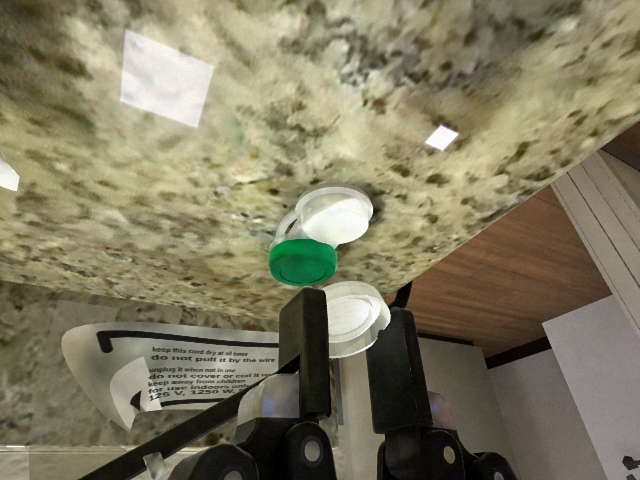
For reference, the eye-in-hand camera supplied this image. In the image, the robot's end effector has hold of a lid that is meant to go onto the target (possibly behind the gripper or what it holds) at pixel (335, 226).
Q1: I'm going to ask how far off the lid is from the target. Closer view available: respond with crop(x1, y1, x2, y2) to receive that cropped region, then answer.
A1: crop(260, 180, 450, 370)
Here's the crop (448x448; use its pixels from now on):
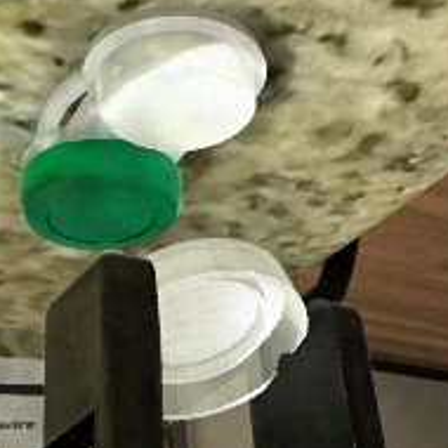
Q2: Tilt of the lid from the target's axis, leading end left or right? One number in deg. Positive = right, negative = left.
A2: -10.8
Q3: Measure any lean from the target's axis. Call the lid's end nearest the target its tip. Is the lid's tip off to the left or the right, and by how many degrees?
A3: The left, 10.8°
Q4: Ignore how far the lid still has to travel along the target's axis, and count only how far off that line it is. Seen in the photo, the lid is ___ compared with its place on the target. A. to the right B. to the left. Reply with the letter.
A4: B
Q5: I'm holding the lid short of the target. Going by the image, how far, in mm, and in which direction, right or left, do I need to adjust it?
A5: 0.7 mm, right
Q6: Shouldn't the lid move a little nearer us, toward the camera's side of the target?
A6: Yes
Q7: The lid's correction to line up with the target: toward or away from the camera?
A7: Toward
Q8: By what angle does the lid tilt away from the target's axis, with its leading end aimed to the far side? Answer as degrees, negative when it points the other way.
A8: 16.6
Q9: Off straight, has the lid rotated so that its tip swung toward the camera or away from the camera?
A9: Away from the camera
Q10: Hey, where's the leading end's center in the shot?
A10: (190, 313)
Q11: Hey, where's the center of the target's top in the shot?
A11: (177, 110)
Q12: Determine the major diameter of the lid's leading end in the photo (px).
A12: 207 px
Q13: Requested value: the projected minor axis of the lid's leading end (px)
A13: 132 px
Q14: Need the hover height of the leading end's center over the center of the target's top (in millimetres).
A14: 34.5 mm
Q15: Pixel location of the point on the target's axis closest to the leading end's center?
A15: (193, 298)
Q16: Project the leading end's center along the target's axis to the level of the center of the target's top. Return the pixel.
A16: (175, 130)
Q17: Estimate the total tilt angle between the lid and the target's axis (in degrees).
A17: 19.8°
